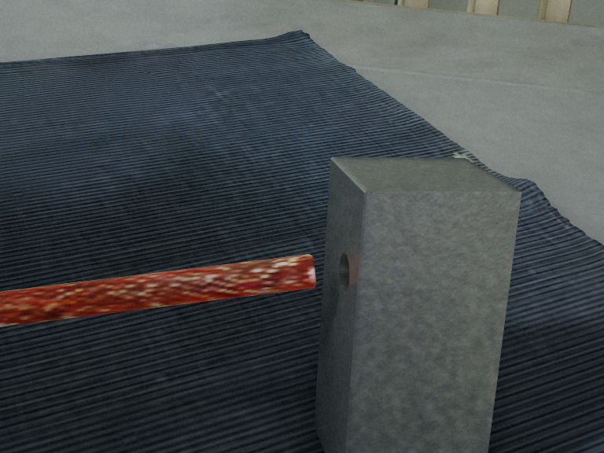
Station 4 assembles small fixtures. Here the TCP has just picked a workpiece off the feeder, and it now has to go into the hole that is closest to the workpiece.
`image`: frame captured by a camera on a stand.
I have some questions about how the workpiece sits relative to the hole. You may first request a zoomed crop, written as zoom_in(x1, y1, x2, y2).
zoom_in(180, 170, 380, 370)
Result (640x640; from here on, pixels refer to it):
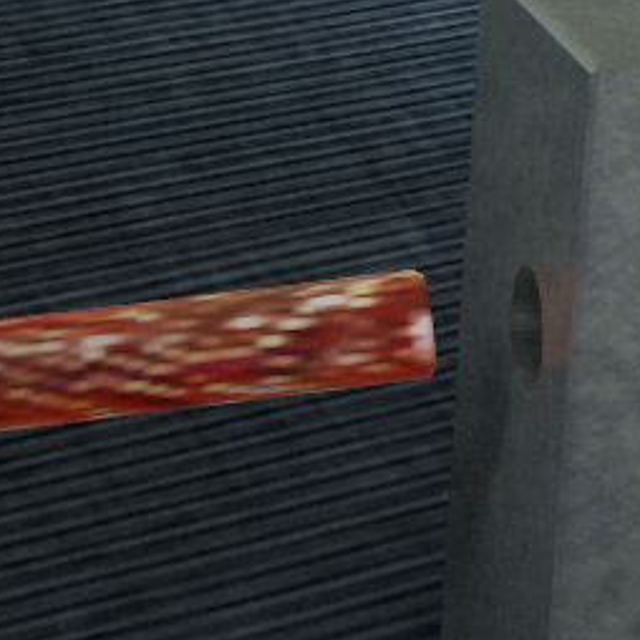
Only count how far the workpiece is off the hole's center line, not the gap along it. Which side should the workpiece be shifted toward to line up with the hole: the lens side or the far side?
the lens side
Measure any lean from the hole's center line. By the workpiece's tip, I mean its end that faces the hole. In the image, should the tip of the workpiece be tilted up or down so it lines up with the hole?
down
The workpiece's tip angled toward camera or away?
toward
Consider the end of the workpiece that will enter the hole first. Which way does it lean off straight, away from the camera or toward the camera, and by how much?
Toward the camera, 5°
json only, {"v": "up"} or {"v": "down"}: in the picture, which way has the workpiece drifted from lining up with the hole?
{"v": "up"}
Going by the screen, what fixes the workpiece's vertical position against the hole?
Bring it lower
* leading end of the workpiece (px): (426, 323)
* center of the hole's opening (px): (526, 330)
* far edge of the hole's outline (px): (510, 331)
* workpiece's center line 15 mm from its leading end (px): (237, 346)
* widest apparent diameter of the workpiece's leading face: 109 px
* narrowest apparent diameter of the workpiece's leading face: 12 px
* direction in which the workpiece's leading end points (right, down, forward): [0.99, -0.12, 0.10]
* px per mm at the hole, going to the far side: 3.1
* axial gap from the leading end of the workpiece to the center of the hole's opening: 7.0 mm
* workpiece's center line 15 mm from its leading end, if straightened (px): (237, 326)
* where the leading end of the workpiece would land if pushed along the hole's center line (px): (513, 322)
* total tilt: 8 degrees
